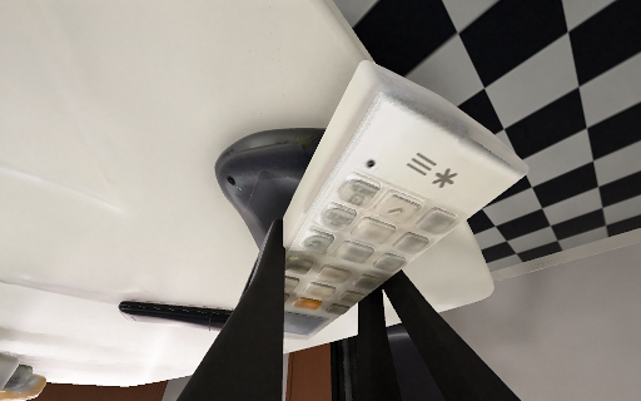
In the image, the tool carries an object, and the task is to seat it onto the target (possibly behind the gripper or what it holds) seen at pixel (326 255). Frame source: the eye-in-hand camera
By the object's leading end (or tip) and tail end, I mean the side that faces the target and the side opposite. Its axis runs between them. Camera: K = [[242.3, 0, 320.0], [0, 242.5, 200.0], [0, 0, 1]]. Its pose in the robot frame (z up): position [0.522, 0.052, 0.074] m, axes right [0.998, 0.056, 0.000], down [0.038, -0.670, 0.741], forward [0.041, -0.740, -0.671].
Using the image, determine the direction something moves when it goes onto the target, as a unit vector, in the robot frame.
[0.00, 0.00, -1.00]
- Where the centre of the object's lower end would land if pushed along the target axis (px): (325, 229)
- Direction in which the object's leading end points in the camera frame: [-0.02, -0.69, 0.73]
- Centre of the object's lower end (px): (325, 240)

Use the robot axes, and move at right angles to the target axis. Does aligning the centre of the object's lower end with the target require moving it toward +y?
No
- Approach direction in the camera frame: [0.00, -0.74, 0.67]
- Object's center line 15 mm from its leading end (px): (327, 270)

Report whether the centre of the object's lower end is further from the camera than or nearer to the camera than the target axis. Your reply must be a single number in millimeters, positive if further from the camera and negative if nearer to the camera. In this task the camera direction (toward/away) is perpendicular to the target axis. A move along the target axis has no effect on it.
-23.9

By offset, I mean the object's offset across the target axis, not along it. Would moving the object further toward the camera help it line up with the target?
No
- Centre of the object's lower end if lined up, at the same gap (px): (326, 265)

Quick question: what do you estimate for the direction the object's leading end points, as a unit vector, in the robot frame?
[-0.02, -0.08, -1.00]
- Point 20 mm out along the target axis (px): (327, 292)

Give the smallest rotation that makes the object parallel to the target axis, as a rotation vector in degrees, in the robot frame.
[4, -1, 0]

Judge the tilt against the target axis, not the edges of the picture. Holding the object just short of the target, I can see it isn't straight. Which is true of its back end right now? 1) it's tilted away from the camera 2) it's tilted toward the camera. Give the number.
2

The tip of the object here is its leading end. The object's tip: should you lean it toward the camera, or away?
toward
